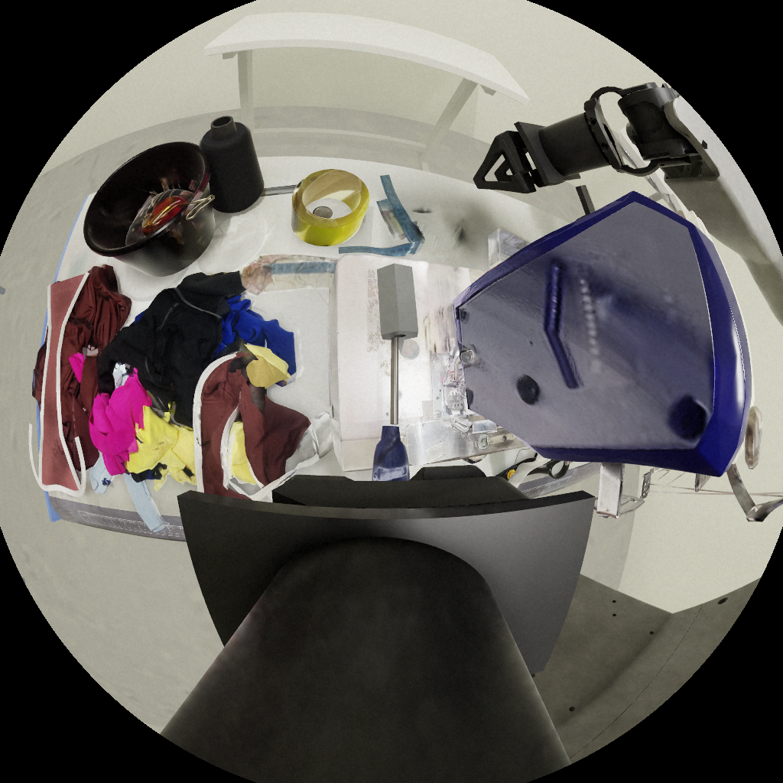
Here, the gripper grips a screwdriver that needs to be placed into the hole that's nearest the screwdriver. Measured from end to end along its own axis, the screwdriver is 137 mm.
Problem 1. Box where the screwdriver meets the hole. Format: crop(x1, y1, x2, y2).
crop(350, 300, 450, 400)
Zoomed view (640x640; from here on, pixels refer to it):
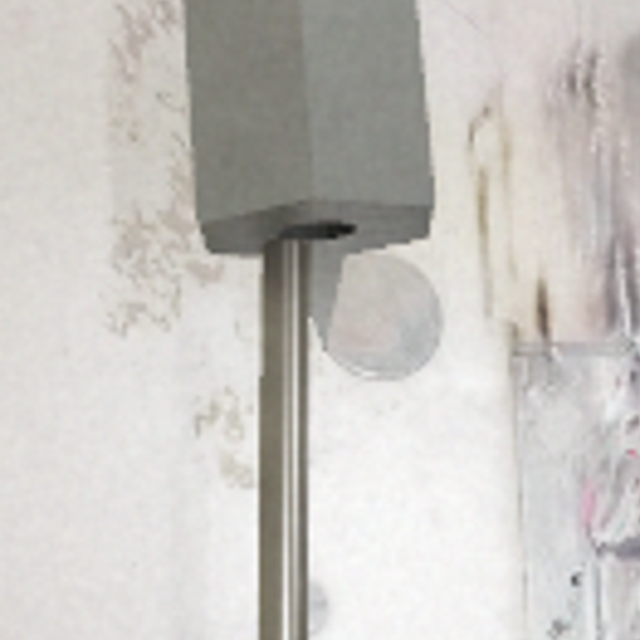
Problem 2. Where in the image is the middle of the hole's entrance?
x=317, y=231
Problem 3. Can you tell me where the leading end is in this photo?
x=286, y=244
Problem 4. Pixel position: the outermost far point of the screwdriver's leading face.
x=286, y=252
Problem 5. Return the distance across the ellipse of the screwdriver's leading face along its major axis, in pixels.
50
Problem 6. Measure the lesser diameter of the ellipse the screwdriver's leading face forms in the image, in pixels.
16
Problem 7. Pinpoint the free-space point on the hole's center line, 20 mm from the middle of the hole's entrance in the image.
x=333, y=441
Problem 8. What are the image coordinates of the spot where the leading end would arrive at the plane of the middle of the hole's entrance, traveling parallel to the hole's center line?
x=285, y=238
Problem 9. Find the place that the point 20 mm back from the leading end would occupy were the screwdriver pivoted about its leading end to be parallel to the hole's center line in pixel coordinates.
x=300, y=452
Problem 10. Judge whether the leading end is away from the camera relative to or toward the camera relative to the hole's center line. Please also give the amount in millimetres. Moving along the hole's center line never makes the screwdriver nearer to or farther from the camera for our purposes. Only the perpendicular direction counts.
1.9 mm away
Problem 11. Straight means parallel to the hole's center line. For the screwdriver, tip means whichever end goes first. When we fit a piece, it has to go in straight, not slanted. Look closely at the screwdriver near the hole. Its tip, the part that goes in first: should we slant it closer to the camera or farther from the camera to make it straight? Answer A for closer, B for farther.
A
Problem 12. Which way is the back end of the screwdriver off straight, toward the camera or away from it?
Toward the camera, by 6°.
